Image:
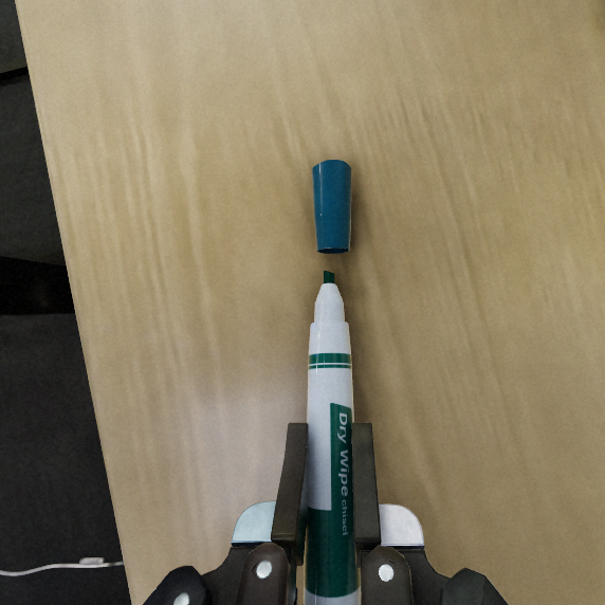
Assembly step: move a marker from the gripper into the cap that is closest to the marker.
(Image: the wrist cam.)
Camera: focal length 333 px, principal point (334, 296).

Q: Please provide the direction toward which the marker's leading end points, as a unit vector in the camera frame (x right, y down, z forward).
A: [-0.01, -0.95, 0.30]
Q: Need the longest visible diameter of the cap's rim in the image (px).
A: 31 px
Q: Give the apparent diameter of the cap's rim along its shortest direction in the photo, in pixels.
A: 6 px
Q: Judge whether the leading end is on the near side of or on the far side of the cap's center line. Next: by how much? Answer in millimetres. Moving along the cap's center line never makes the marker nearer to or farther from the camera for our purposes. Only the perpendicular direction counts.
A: Unclear from this view: probably between 4.0 mm to the near side and 7.0 mm to the far side. A closer look or another angle would help.
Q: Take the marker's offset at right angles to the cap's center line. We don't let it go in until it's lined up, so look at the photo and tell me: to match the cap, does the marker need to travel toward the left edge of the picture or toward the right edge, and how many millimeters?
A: Toward the right edge, 2.6 mm
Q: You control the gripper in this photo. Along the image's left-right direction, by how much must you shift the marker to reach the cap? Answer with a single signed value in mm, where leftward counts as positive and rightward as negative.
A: -2.6 mm
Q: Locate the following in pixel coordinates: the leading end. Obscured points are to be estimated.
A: (327, 269)
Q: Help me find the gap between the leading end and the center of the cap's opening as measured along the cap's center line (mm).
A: 7.4 mm
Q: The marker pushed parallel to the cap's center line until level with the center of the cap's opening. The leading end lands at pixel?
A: (327, 253)
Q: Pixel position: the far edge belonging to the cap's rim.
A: (333, 253)
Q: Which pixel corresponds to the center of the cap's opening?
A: (333, 250)
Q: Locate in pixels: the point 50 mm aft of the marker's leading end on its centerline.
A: (328, 388)
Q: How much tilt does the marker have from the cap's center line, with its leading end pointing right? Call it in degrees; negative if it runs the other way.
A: 1
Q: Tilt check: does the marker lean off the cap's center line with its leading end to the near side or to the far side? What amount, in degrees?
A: far side, 15°
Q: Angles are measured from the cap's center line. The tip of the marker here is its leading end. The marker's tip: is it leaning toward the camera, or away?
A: away
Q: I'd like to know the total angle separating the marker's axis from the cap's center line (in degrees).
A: 15°
